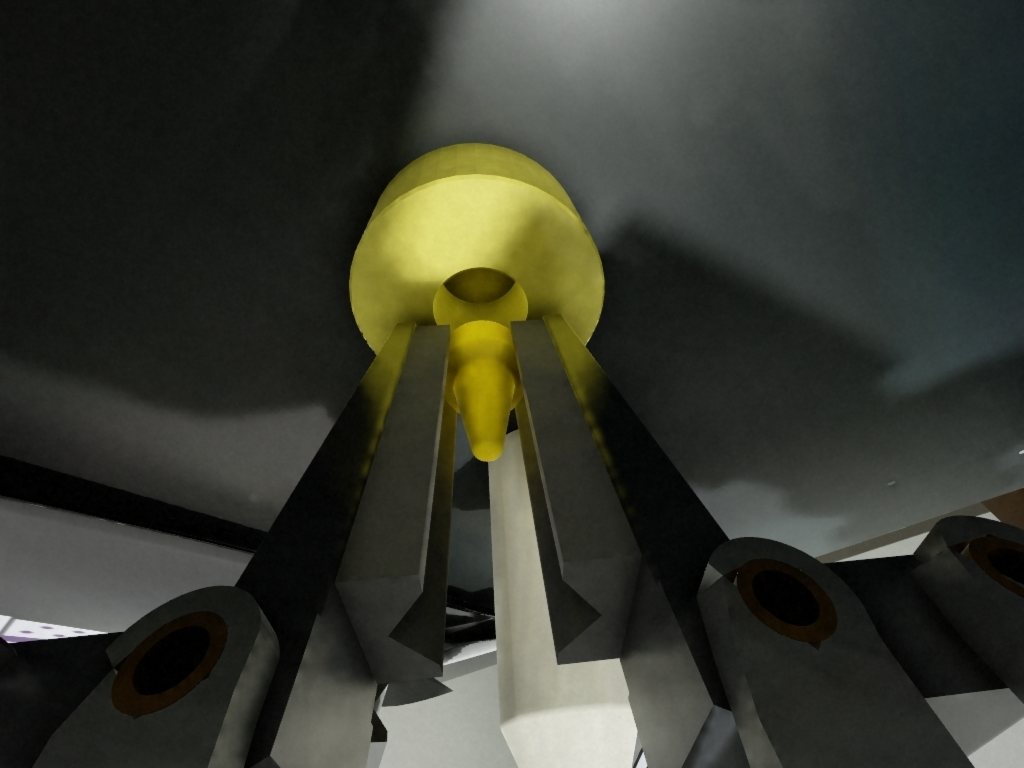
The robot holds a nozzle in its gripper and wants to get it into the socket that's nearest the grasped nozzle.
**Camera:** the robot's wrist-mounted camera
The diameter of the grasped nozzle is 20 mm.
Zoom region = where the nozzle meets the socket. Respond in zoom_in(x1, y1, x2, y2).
zoom_in(330, 190, 710, 570)
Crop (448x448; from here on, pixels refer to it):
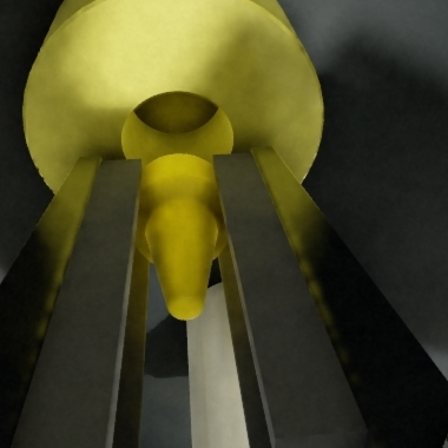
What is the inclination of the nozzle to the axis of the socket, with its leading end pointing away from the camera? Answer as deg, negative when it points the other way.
12
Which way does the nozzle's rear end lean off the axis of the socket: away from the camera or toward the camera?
Toward
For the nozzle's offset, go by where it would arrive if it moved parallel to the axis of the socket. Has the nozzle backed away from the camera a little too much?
Yes
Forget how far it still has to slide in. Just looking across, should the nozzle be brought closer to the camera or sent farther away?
closer
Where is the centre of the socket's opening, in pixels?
(178, 143)
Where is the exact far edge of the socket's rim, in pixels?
(180, 187)
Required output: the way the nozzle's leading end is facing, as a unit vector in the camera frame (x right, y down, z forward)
[-0.09, -0.51, 0.85]
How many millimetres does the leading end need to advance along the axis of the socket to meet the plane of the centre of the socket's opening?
2.1 mm
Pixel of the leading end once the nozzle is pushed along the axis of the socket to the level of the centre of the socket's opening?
(179, 192)
